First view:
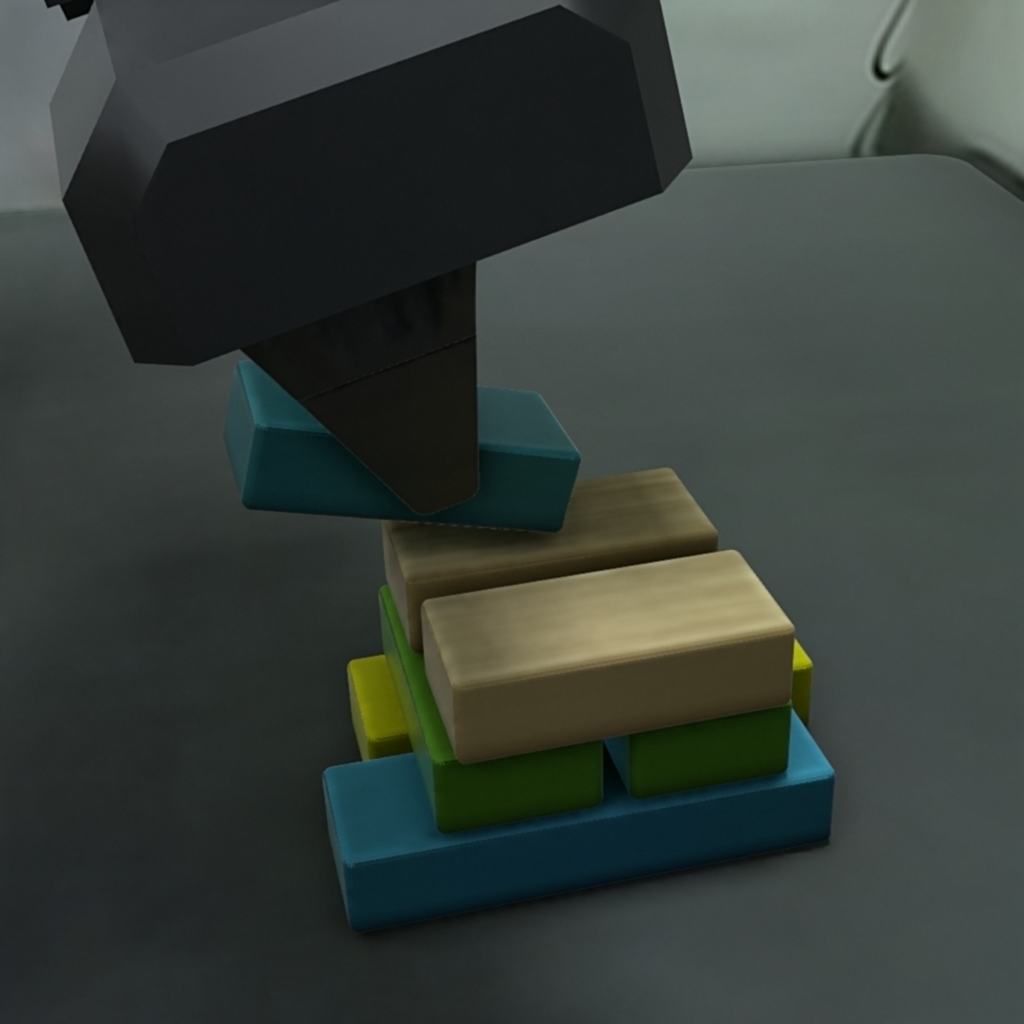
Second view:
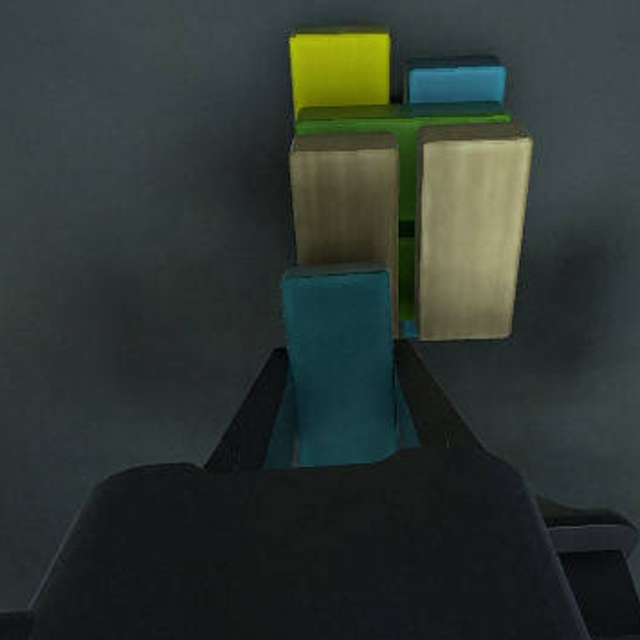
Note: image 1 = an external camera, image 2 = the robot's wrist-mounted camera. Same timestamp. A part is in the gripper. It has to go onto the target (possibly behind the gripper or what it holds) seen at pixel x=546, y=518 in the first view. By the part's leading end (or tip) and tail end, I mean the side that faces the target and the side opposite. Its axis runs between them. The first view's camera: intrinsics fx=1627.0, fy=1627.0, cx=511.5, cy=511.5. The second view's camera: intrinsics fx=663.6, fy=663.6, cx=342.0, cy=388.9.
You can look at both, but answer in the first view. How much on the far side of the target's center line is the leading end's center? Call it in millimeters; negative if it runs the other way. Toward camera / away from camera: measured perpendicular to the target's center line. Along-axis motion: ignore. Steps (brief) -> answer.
The first view: leading end at (391, 488), target at (546, 518)
The second view: leading end at (343, 364), target at (347, 258)
Let g be the gap along the axis, d the offset away from the first view's camera, and s the offset to the right in the first view
s ≈ -26.9 mm
In the first view it looks 5.9 mm out along the axis: 0.87 g + 0.49 d + 0.03 s = 5.9
In the second view it looks -0.9 mm across the axis (right is positive): -0.99 d + 0.15 s = -0.9
Solving: g = 9.5 mm, d = -3.2 mm
=> -3.2
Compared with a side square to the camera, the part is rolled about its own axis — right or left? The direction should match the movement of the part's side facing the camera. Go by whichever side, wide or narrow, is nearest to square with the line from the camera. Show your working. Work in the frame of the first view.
Across its leading end, its midline runs from (230, 474) to (541, 500)
Square to the camera, that would run from (231, 452) to (548, 523)
So it's rolled about 18° right
=> right
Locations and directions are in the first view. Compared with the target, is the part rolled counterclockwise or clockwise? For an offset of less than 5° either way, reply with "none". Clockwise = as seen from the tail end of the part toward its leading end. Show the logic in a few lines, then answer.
Across its leading end, its midline runs from (230, 474) to (541, 500)
Matched to the target, that would run from (229, 472) to (542, 503)
So it's rolled about 2° counterclockwise
=> none
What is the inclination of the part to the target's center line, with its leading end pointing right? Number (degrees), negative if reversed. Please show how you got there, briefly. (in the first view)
Leading end at (391, 488)
10 mm back along its center line: (402, 436)
If it were straight, that would be at (387, 436)
The difference has a component of 15.7 px right
At about 5.91 px/mm, that's 15.7 / 5.91 = 2.7 mm
Its tail end leans asin(2.7 / 10) = 16° that way, so its leading end points left
=> -16
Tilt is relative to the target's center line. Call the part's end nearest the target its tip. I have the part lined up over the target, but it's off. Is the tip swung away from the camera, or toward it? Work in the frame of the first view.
Toward the camera.
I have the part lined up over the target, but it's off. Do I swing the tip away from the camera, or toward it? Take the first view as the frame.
Away from the camera.
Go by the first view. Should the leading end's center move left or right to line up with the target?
right
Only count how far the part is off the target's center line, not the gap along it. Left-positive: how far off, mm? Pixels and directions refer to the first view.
26.9 mm
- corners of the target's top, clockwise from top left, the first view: (378, 506), (672, 462), (722, 530), (405, 581)
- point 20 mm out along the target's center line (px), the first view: (544, 417)
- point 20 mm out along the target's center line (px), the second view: (347, 295)
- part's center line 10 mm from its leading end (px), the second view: (343, 376)
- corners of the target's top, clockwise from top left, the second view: (286, 152), (399, 147), (398, 346), (305, 349)
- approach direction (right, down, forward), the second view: [0.01, -0.60, 0.80]
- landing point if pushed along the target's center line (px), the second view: (343, 345)
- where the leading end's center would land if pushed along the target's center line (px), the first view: (394, 535)
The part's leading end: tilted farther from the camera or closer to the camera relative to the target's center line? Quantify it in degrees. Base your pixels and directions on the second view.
16° farther
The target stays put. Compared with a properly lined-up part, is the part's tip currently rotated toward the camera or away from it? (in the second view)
The tip is rotated 16° away from the camera.
